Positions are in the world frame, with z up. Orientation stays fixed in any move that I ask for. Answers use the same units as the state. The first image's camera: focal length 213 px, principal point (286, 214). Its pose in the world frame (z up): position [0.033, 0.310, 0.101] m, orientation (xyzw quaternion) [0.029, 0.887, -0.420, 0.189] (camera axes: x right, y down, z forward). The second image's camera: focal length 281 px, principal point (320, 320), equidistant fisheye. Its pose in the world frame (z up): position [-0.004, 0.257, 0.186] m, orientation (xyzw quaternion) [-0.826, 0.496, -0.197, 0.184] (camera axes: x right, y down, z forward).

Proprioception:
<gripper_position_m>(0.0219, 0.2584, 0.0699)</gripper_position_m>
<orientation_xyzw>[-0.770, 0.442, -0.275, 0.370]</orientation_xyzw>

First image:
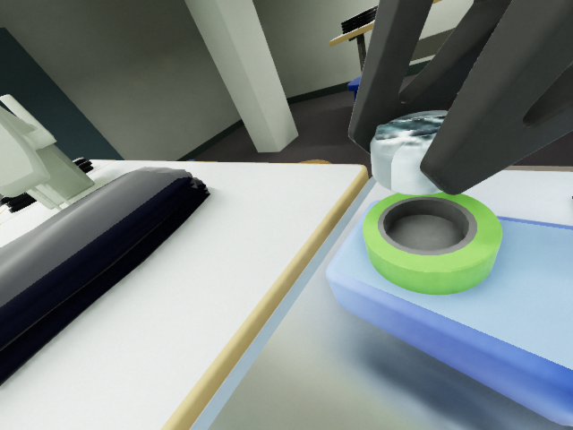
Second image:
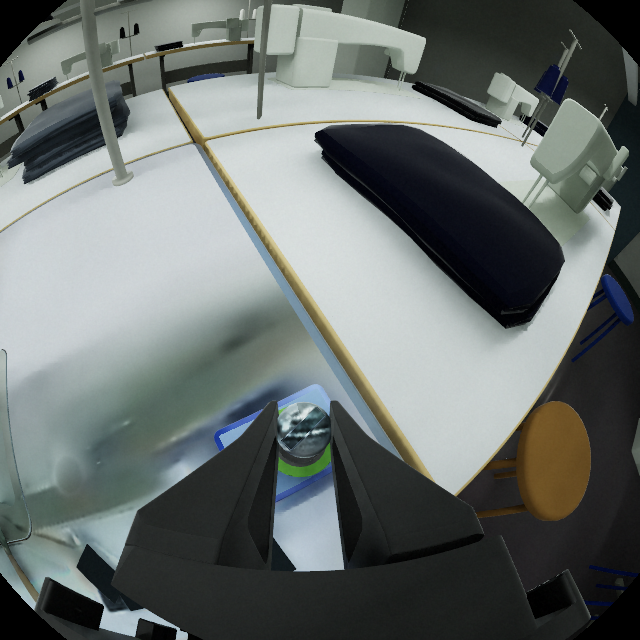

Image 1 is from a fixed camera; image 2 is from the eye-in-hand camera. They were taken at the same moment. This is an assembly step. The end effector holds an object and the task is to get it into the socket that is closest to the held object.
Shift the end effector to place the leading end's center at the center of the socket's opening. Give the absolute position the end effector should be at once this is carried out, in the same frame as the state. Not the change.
(0.0204, 0.2577, 0.0483)
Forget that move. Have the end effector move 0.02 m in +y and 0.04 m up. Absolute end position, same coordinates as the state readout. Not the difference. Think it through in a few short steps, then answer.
Now at (0.0219, 0.2584, 0.0699)
Move by (0.0000, 0.0200, 0.0400)
x: 0.0219 + 0.0000 = 0.0219
y: 0.2584 + 0.0200 = 0.2784
z: 0.0699 + 0.0400 = 0.1099
Answer: (0.0219, 0.2784, 0.1099)
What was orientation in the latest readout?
[-0.770, 0.442, -0.275, 0.370]
